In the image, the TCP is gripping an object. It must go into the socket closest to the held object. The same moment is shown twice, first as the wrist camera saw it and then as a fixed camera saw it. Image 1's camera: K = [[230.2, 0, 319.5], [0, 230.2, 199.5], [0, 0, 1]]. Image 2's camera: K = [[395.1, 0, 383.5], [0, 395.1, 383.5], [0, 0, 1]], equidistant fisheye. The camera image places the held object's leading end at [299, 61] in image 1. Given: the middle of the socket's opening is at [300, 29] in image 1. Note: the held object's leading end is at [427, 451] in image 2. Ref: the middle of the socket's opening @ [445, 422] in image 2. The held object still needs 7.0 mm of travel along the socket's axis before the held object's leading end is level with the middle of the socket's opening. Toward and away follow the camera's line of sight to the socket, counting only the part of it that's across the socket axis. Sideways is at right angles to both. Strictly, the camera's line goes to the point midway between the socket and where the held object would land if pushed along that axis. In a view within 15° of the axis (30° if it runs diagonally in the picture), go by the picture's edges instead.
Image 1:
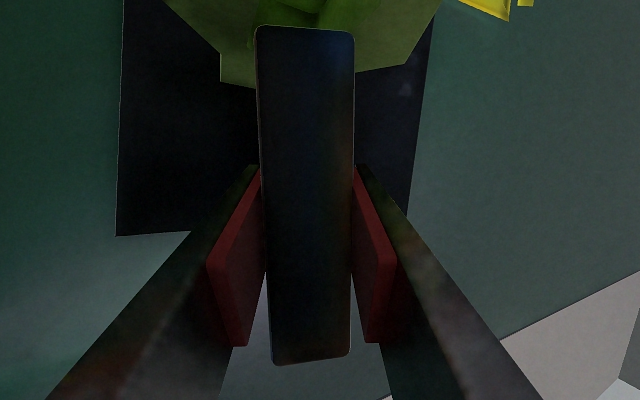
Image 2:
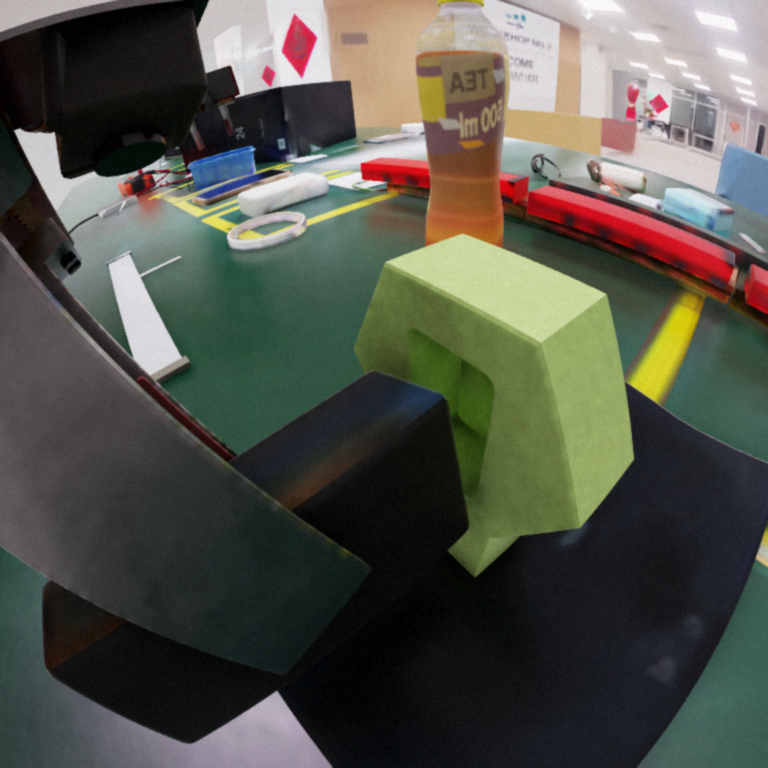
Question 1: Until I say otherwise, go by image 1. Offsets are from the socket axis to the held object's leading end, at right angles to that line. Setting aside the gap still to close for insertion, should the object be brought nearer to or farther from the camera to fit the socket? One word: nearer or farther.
nearer
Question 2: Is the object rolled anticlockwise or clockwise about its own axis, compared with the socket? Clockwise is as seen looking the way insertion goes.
anticlockwise
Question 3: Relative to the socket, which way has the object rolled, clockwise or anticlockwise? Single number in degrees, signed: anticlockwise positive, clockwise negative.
15
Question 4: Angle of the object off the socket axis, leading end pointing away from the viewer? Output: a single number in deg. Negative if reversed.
-1
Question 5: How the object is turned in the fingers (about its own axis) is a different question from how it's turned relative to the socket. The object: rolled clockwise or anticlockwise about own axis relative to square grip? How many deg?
clockwise, 8°
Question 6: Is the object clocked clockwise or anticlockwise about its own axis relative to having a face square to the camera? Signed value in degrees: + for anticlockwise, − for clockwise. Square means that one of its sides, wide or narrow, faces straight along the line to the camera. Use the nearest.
-5
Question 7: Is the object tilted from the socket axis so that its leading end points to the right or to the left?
left
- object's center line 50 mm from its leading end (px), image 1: [303, 218]
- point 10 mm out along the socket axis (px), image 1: [298, 66]
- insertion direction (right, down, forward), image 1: [0.08, -0.99, -0.15]
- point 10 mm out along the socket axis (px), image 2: [413, 444]
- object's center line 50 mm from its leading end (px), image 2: [251, 586]
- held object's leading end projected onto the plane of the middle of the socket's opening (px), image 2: [449, 436]
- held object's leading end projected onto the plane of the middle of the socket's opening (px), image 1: [301, 37]
